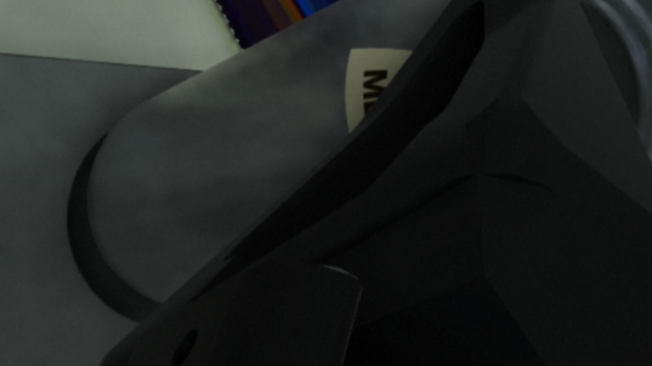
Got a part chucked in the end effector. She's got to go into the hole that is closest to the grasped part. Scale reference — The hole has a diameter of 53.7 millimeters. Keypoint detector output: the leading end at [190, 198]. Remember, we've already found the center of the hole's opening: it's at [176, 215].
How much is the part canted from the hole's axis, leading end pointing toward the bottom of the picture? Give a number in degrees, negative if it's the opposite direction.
-2
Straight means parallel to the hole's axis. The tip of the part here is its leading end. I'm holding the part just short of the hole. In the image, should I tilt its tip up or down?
Down
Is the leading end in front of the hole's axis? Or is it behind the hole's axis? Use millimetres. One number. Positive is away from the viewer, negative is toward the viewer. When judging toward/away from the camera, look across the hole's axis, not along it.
3.5
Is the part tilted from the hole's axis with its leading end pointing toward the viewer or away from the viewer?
Toward
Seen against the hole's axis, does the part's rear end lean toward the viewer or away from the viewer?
Away
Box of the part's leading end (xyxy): [85, 95, 283, 306]
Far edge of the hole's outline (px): [268, 180]
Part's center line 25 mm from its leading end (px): [232, 185]
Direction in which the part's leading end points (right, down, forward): [-0.55, 0.26, 0.80]
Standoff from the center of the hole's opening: 3.6 mm
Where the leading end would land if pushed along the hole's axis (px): [184, 200]
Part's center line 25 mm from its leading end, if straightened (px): [228, 182]
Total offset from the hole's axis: 4.5 mm
